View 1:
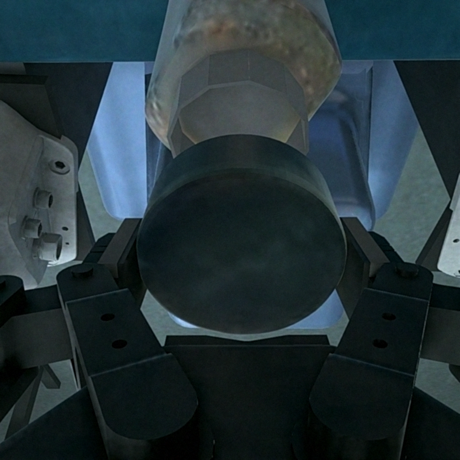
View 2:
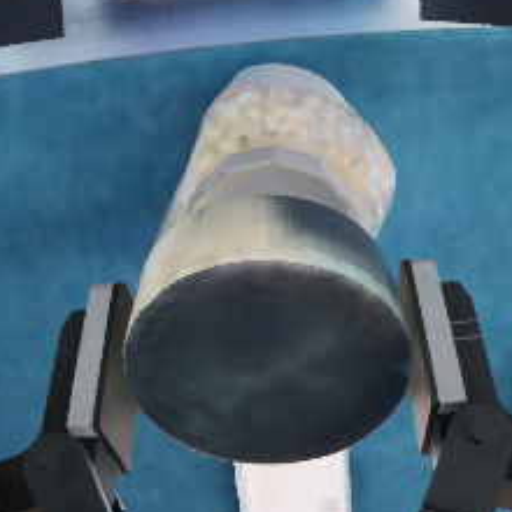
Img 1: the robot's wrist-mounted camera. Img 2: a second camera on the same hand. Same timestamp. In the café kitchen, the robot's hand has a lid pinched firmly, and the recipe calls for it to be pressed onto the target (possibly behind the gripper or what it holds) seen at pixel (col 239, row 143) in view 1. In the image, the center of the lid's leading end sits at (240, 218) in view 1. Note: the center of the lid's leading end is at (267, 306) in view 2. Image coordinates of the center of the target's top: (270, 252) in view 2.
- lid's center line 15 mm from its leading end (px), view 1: (241, 245)
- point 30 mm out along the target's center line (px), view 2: (269, 293)
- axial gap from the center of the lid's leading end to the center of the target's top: 38.4 mm
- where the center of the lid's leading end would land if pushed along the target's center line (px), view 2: (269, 250)
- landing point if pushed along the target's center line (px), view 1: (239, 144)

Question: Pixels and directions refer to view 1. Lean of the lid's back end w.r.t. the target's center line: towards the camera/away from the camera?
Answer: towards

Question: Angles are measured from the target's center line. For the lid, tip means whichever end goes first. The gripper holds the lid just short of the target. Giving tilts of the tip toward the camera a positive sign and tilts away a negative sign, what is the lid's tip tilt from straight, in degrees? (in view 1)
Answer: -14.4°
